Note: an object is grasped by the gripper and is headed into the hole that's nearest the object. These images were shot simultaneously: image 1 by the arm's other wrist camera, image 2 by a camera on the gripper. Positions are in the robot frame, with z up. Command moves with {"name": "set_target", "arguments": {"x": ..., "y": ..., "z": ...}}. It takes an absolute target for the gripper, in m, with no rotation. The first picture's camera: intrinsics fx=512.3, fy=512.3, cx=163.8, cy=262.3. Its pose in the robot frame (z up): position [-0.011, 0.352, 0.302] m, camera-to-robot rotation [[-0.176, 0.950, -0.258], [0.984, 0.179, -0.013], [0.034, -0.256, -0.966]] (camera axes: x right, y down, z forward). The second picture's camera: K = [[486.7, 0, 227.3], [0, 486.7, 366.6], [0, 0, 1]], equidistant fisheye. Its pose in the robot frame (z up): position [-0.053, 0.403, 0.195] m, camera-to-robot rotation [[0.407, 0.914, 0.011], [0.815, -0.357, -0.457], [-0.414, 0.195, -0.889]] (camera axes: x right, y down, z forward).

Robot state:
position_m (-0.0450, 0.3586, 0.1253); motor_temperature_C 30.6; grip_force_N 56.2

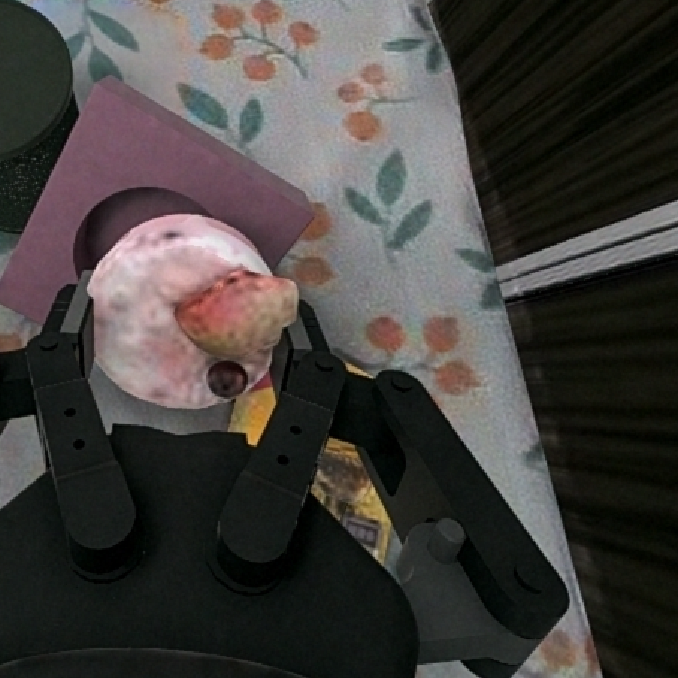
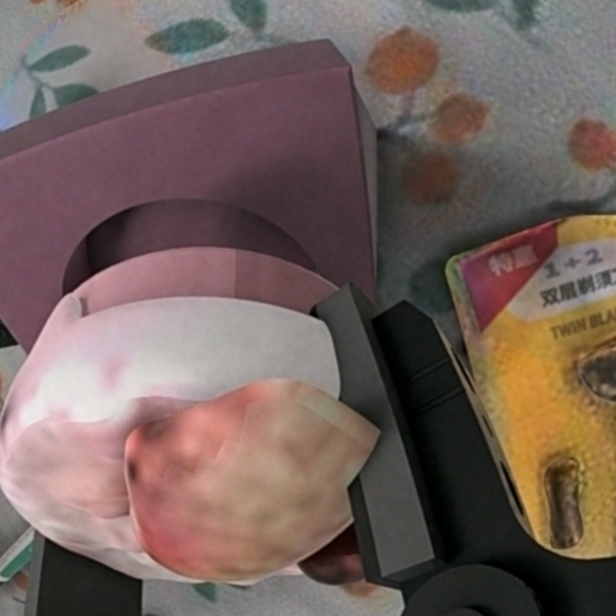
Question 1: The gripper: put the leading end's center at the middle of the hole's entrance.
{"name": "set_target", "arguments": {"x": -0.0614, "y": 0.3427, "z": 0.0934}}
